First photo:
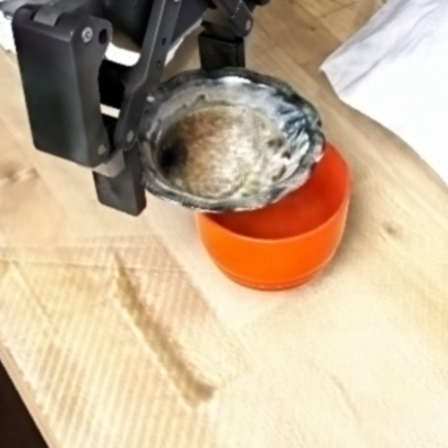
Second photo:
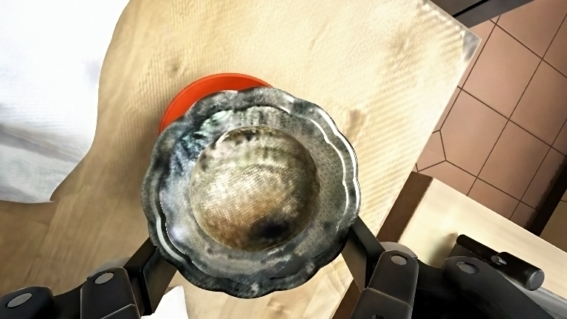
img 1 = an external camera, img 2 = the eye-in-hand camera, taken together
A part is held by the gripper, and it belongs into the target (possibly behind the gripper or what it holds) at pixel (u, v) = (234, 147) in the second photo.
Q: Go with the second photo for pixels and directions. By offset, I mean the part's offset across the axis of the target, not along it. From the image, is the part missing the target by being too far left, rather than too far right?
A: No

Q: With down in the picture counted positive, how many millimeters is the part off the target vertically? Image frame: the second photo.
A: 18.4 mm
